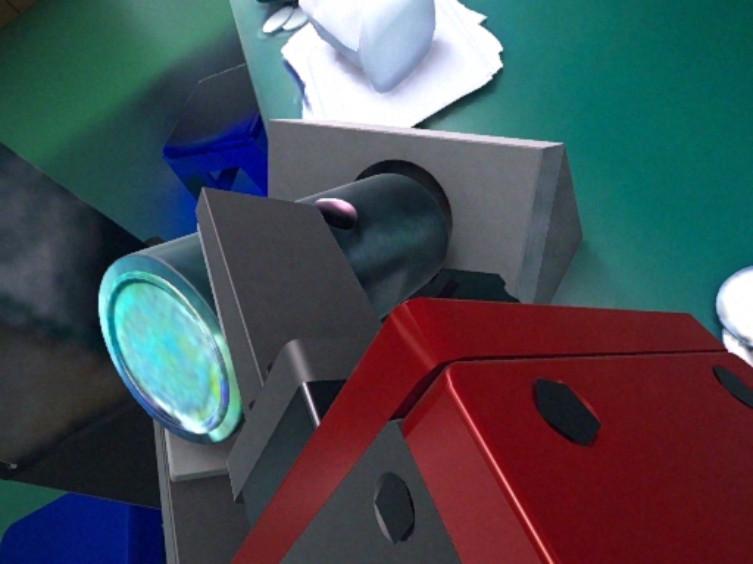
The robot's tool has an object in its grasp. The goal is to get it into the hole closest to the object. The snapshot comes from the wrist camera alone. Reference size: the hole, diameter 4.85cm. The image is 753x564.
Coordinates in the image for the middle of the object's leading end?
(395, 232)
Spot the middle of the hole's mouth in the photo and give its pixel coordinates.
(395, 220)
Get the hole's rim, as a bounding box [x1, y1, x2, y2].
[344, 159, 452, 278]
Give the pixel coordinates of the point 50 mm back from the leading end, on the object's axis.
(320, 272)
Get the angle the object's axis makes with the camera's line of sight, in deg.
33 degrees
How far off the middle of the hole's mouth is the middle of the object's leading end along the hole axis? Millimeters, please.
3.6 mm
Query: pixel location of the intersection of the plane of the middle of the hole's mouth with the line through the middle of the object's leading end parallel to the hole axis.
(398, 230)
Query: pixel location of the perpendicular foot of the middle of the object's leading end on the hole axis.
(391, 222)
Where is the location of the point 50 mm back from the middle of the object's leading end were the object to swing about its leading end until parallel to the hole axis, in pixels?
(326, 260)
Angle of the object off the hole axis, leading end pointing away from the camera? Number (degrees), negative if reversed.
-4
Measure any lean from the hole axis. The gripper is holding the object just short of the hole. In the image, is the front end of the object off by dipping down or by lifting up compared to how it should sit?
up
